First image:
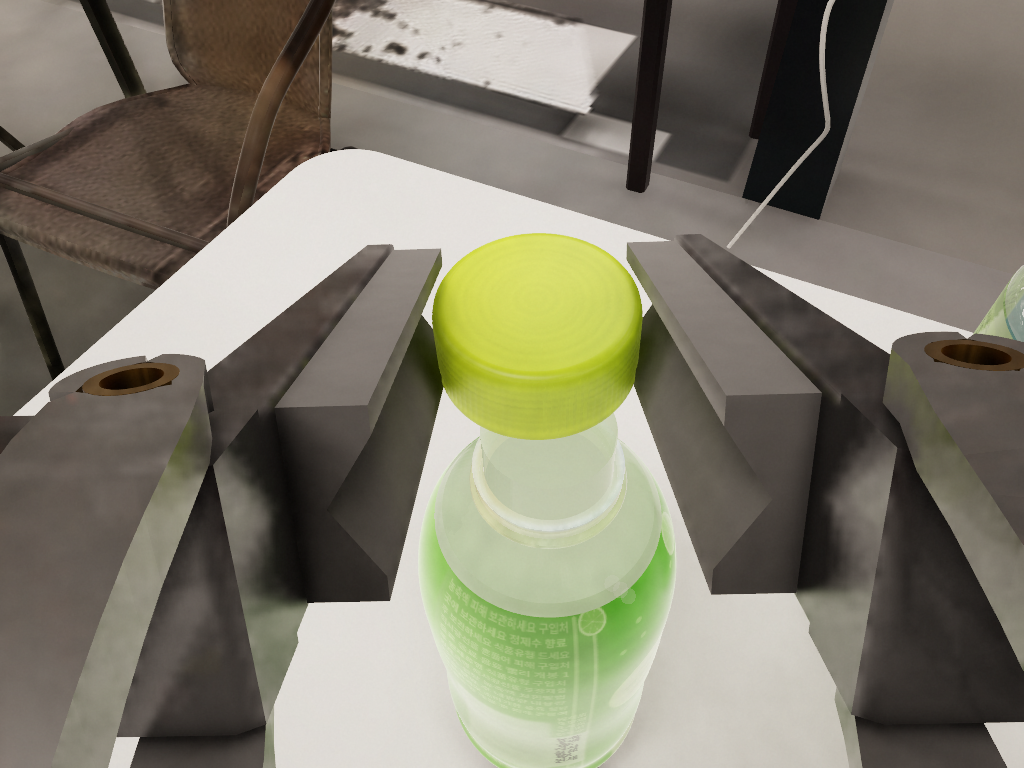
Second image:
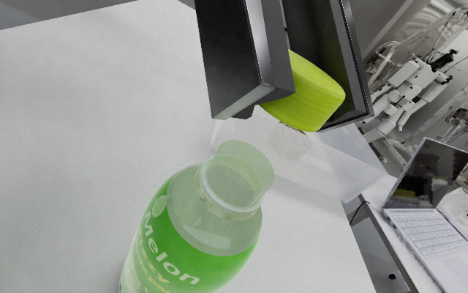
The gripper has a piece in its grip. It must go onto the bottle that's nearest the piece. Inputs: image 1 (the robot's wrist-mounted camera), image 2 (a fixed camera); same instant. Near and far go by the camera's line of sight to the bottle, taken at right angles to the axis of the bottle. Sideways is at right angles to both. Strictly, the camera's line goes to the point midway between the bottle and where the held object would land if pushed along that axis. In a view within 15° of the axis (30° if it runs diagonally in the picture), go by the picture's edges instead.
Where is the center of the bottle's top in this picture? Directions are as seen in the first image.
(548, 428)
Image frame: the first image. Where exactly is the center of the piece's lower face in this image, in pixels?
(537, 357)
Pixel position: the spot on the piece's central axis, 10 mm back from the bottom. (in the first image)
(536, 312)
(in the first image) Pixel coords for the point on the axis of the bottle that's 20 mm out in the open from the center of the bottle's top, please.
(549, 359)
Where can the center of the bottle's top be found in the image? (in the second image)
(247, 163)
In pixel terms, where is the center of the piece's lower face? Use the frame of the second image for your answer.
(282, 101)
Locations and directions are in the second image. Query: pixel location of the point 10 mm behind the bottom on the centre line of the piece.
(300, 75)
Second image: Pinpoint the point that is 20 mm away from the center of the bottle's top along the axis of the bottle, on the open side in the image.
(274, 125)
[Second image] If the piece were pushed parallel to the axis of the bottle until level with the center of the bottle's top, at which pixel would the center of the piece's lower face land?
(245, 153)
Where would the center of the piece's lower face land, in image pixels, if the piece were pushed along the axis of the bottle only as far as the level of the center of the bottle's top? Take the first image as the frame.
(538, 453)
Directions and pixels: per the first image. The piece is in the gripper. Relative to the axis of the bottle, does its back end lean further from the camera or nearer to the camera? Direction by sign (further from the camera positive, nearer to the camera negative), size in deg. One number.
-1
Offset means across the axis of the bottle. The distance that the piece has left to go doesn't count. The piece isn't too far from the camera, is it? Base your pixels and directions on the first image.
No, it isn't.
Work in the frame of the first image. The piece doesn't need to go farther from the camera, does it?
Yes, it does.
